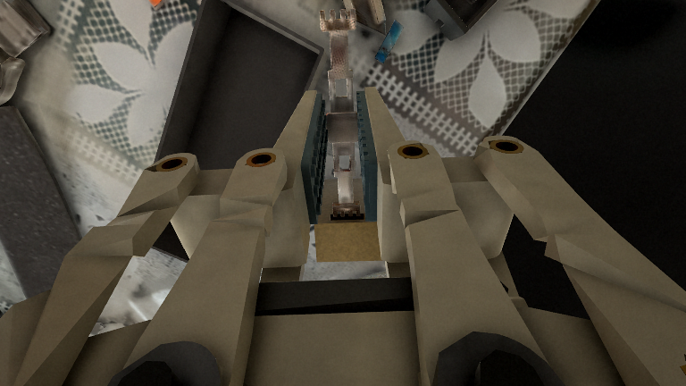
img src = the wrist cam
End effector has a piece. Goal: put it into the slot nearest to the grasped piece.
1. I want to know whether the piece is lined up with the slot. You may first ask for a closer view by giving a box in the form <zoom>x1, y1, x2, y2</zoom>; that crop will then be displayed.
<zoom>290, 140, 400, 250</zoom>
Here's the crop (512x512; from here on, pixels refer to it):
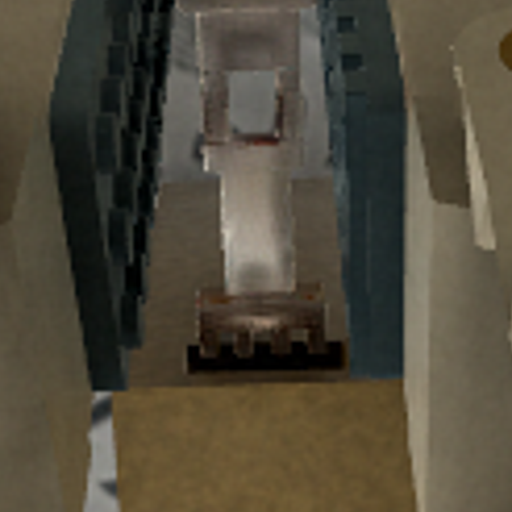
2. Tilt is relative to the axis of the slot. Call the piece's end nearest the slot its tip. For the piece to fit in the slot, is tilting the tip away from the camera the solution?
No
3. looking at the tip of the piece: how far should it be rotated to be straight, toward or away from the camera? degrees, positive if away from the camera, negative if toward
-7°
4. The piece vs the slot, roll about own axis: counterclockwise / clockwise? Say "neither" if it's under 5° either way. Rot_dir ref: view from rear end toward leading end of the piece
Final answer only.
neither
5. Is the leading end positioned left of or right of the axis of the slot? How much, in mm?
0 mm
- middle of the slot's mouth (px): (264, 356)
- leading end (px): (263, 348)
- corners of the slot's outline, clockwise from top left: (185, 344), (343, 339), (348, 368), (182, 373)
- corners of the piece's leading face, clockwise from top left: (201, 343), (324, 337), (326, 354), (200, 360)
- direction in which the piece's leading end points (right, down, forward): [0.04, 0.90, 0.43]
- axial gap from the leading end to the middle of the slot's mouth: 1 mm
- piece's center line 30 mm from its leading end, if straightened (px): (253, 49)
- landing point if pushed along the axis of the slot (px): (263, 356)
